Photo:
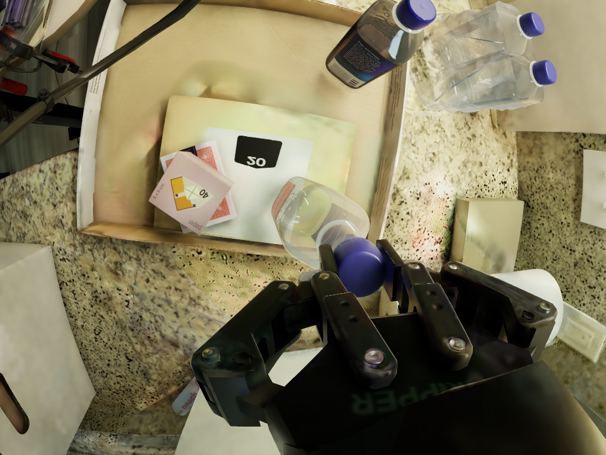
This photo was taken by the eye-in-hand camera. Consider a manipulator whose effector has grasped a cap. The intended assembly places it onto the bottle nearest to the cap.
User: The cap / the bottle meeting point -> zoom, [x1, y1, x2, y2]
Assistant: [300, 190, 400, 290]
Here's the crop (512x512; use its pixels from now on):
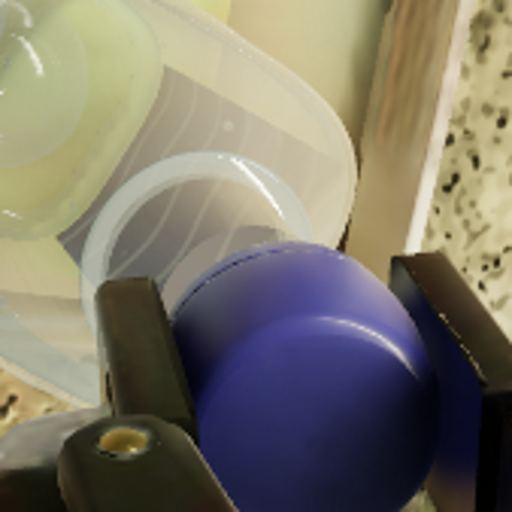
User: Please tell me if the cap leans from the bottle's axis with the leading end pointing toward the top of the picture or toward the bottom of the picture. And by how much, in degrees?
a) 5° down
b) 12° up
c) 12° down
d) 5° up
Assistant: d
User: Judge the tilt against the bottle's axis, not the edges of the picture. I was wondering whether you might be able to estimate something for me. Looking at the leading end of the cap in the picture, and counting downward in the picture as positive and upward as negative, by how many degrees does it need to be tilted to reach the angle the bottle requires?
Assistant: +5°
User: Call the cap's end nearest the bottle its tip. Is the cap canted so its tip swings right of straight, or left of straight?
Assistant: Right
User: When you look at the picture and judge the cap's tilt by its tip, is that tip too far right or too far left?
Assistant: The tip is too far right.
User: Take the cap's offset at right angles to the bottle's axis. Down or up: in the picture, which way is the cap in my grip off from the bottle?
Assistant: down
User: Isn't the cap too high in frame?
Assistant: No
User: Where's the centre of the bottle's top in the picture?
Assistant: [245, 316]
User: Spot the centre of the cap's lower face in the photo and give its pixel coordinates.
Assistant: [278, 354]
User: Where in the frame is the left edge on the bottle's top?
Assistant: [154, 323]
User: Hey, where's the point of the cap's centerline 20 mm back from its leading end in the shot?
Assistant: [311, 436]
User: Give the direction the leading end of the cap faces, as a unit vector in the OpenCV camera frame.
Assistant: [-0.01, -0.33, 0.95]
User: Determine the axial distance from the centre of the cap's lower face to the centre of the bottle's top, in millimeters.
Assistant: 9.8 mm
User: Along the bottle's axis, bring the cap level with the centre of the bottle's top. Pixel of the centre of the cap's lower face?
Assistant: [250, 327]
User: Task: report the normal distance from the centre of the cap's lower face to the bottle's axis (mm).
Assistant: 1.6 mm
